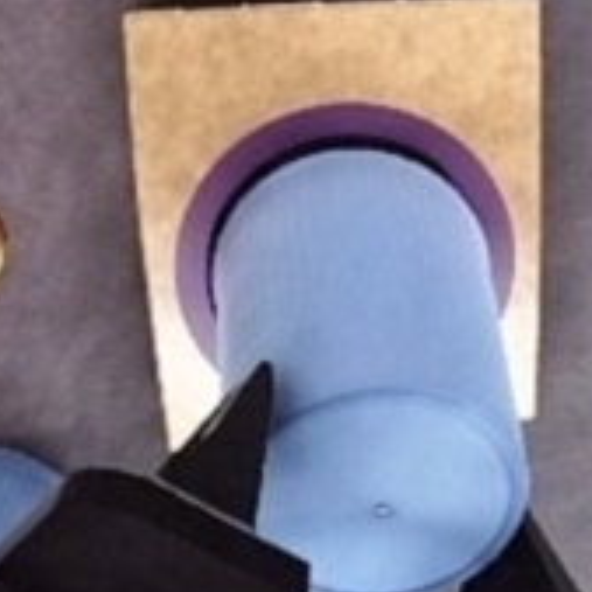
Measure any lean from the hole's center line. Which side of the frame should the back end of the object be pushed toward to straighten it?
Right
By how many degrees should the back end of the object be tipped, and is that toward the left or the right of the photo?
4.2°, toward the right.
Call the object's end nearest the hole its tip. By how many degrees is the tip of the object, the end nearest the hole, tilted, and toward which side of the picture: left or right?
4.2° to the right
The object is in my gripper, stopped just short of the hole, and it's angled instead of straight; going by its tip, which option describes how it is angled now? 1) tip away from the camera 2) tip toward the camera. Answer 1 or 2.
2
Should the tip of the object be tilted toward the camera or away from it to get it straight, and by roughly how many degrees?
Away from the camera, 3.0°
